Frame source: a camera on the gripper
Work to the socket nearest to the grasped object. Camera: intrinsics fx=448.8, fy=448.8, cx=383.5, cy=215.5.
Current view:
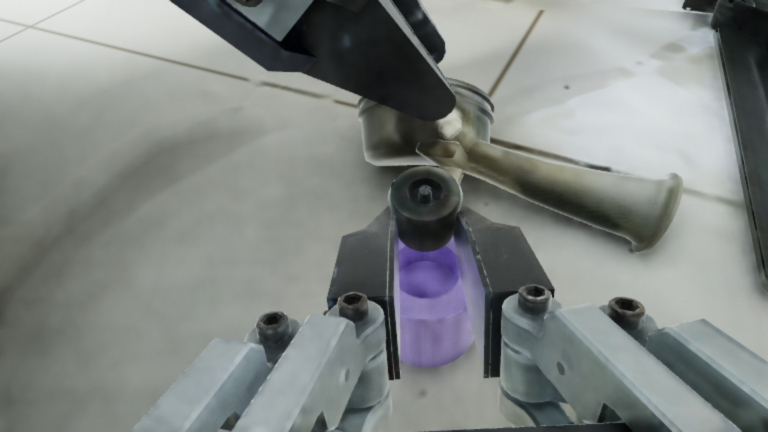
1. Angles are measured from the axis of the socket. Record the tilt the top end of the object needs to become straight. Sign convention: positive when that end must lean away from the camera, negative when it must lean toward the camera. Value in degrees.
7°

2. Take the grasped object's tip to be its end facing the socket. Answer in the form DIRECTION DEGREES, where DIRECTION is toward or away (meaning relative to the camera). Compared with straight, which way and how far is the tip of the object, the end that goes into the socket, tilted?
away 7

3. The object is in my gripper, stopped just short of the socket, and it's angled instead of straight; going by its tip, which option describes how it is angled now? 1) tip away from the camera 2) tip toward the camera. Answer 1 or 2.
1

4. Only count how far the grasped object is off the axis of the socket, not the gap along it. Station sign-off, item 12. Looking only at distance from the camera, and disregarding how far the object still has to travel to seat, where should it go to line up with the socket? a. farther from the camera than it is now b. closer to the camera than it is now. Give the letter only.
b

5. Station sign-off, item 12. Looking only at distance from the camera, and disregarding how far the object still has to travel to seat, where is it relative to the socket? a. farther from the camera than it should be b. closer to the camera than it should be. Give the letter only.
a
